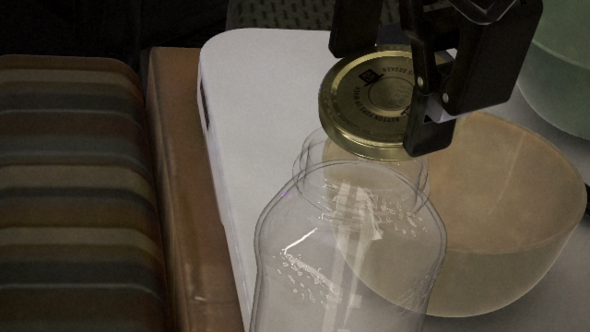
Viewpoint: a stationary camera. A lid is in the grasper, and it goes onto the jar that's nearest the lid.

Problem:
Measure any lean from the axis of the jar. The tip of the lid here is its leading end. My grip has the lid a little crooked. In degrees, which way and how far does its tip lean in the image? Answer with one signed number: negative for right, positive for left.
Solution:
-8°
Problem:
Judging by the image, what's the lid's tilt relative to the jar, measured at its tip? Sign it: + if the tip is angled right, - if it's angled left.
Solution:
8°
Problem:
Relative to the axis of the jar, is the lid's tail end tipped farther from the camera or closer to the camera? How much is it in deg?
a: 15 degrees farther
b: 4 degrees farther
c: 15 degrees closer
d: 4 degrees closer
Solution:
c
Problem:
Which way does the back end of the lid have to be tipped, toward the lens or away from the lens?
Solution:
Away from the lens
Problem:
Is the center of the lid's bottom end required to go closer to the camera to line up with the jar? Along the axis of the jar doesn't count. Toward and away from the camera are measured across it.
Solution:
Yes
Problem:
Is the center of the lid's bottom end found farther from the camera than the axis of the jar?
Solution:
Yes
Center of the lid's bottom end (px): (392, 108)
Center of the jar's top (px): (366, 154)
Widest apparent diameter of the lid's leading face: 148 px
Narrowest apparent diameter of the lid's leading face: 104 px
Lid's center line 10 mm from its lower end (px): (392, 93)
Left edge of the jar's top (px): (302, 143)
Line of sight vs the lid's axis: 45 degrees
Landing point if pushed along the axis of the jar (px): (386, 137)
